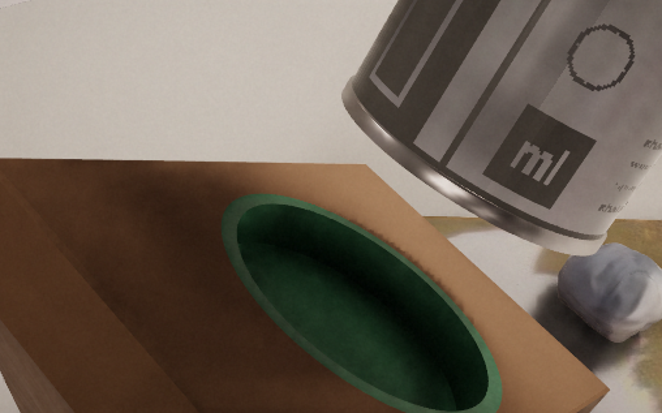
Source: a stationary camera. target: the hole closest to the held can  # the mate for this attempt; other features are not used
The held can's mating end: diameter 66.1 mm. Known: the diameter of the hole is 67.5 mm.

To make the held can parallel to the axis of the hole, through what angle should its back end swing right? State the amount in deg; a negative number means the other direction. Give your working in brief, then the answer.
Leading end at (470, 165)
30 mm back along its center line: (545, 49)
If it were straight, that would be at (554, 55)
The difference has a component of 10.4 px left
At about 4.71 px/mm, that's 10.4 / 4.71 = 2.2 mm
Its back end leans asin(2.2 / 30) = 4° that way, so its leading end points right
=> 4

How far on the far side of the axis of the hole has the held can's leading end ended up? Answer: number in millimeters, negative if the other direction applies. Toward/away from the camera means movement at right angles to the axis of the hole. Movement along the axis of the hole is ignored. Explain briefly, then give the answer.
Leading end at (470, 165), hole at (366, 299)
Gap along the axis ≈ 36.7 mm
Pushed straight in, it lands at (378, 287)
Its miss has a component of 17.9 px away from the camera
Scale that way ≈ 1.68 px/mm
Offset = 17.9 / 1.68 = 10.7 mm
=> 10.7

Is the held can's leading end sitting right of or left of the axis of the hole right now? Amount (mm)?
right, 0.6 mm

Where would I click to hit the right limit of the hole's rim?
(487, 391)

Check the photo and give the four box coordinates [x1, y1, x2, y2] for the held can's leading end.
[341, 84, 598, 256]

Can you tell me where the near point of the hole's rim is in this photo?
(324, 354)

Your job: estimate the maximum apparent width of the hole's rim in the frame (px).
302 px

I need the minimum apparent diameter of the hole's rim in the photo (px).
121 px

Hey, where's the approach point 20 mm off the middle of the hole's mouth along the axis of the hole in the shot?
(416, 232)

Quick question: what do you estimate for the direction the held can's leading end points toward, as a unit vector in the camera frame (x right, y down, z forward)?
[-0.48, 0.81, 0.33]

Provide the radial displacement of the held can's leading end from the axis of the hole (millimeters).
10.6 mm
